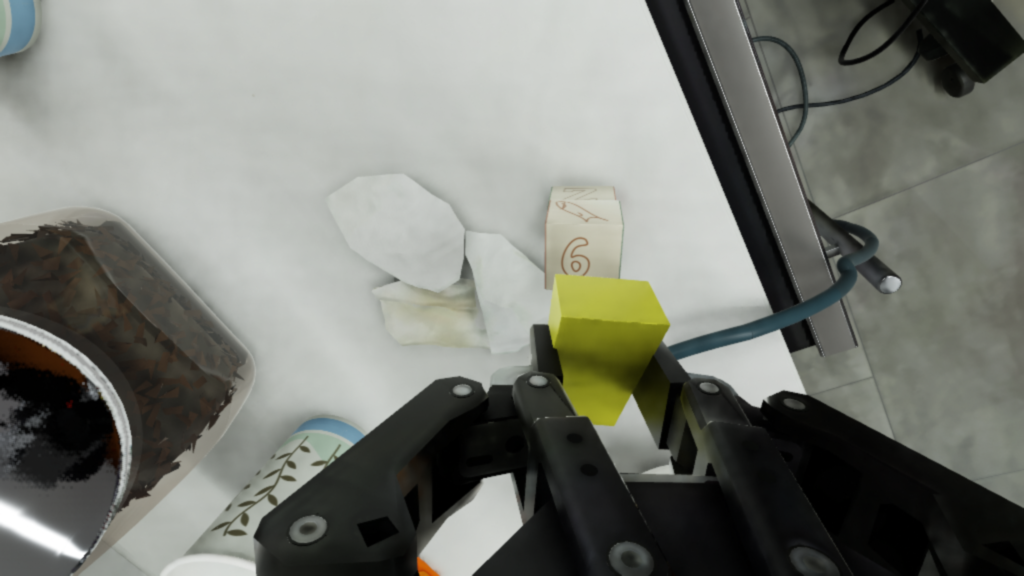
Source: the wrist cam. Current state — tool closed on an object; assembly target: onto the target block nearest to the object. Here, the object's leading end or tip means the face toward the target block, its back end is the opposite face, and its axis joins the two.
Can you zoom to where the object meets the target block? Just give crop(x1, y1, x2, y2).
crop(430, 170, 730, 470)
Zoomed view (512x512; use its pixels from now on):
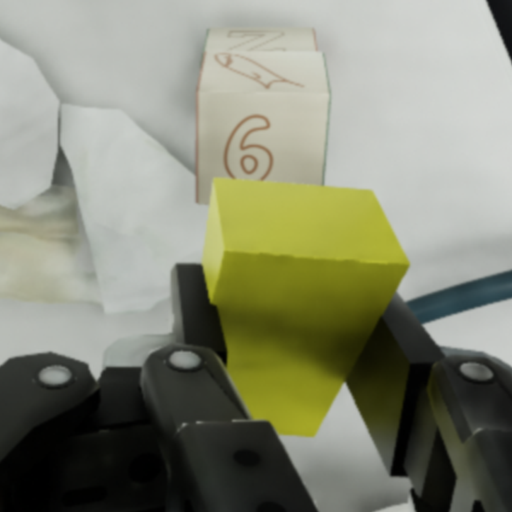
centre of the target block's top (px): (260, 152)
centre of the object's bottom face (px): (268, 317)
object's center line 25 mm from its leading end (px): (284, 400)
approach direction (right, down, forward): [0.13, -0.48, 0.87]
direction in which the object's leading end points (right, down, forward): [0.01, -0.47, 0.89]
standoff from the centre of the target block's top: 41.3 mm
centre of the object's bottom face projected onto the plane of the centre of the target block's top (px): (268, 216)
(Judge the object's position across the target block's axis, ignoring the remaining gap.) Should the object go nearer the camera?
Yes
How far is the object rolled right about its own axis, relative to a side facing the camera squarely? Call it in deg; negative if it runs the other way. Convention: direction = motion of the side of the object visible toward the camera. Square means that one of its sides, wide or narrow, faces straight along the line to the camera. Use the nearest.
18.1
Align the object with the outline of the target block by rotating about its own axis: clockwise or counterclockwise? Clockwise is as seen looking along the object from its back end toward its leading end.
counterclockwise
